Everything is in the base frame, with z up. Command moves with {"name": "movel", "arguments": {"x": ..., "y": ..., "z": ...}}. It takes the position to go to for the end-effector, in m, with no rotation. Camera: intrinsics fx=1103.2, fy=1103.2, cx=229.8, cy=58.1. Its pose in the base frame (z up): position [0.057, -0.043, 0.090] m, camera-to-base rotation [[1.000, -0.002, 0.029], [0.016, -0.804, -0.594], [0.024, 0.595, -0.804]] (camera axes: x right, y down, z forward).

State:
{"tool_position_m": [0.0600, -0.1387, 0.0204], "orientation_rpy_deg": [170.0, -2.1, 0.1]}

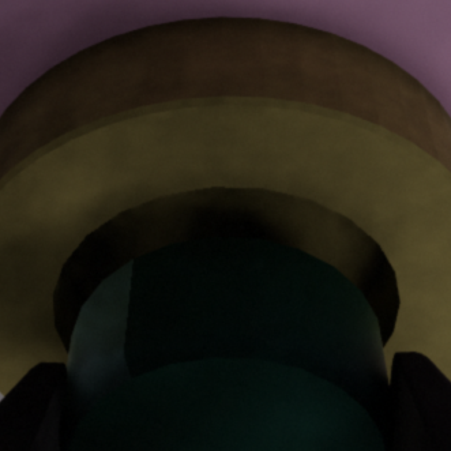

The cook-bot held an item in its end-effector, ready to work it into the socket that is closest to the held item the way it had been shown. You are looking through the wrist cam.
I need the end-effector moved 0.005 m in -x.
{"name": "movel", "arguments": {"x": 0.0550, "y": -0.1387, "z": 0.0204}}
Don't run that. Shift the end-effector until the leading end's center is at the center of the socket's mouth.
{"name": "movel", "arguments": {"x": 0.0600, "y": -0.1346, "z": 0.0179}}
